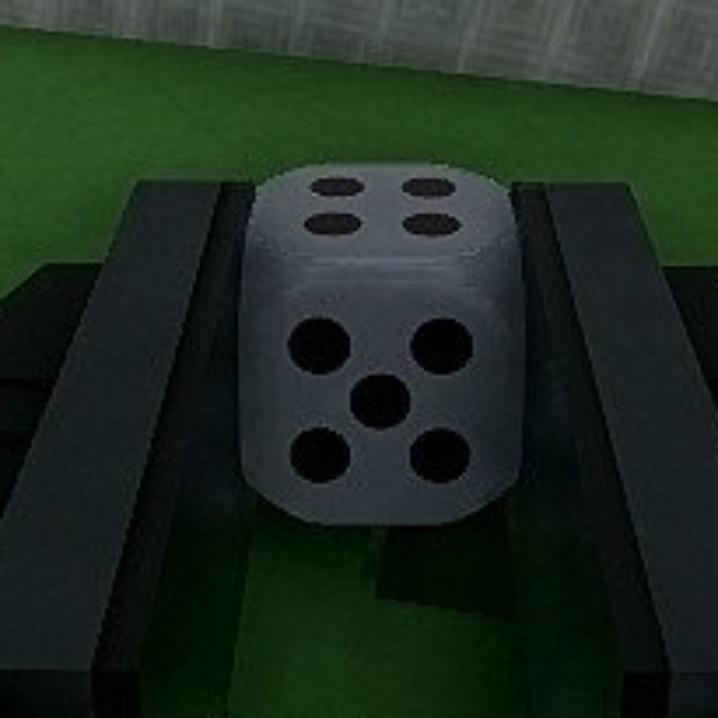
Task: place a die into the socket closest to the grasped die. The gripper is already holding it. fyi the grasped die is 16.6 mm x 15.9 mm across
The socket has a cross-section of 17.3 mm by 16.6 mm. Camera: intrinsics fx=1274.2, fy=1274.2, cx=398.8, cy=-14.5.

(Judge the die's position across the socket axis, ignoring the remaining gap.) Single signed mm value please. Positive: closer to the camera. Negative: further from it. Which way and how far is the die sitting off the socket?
0.7

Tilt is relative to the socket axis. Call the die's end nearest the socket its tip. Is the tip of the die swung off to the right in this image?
Yes.

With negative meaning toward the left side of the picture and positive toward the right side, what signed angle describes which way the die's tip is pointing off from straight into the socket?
+2°

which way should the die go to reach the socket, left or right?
right

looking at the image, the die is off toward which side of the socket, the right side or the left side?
the left side

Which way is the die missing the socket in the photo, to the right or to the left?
It's missing it to the left.

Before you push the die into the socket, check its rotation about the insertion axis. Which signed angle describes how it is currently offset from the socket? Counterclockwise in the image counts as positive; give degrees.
+9°

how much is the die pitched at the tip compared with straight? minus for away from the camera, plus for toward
+20°
